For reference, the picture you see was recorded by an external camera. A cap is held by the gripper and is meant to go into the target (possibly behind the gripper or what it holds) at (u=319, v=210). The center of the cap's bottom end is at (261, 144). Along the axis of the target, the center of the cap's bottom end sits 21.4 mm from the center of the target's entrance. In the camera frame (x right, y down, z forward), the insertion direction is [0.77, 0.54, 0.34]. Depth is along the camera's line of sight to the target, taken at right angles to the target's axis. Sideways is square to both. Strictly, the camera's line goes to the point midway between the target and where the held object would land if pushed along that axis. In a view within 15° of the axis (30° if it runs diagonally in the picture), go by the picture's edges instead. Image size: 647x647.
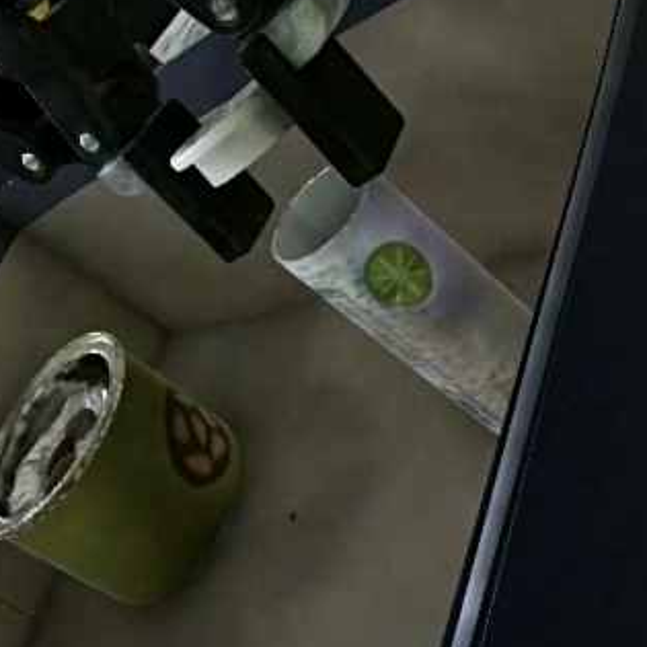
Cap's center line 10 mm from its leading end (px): (231, 110)
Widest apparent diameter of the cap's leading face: 128 px
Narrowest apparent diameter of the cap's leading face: 14 px
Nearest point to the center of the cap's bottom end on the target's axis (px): (252, 154)
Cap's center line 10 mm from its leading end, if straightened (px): (228, 116)
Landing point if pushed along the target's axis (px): (327, 201)
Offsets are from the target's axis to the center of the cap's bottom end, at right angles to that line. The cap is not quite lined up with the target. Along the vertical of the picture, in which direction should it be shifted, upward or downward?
Downward
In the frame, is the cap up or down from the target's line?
It's up from the line in the frame.
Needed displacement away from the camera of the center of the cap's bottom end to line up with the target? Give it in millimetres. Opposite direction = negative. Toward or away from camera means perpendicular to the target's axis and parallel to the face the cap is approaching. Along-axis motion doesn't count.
+0.1
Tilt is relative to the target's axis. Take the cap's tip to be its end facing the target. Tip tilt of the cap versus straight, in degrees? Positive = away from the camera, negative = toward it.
-14°
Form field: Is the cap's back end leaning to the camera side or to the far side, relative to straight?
The back end leans 14° to the far side.
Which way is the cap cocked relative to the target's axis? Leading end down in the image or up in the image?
Down
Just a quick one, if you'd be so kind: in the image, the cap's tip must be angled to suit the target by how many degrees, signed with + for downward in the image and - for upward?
-9°
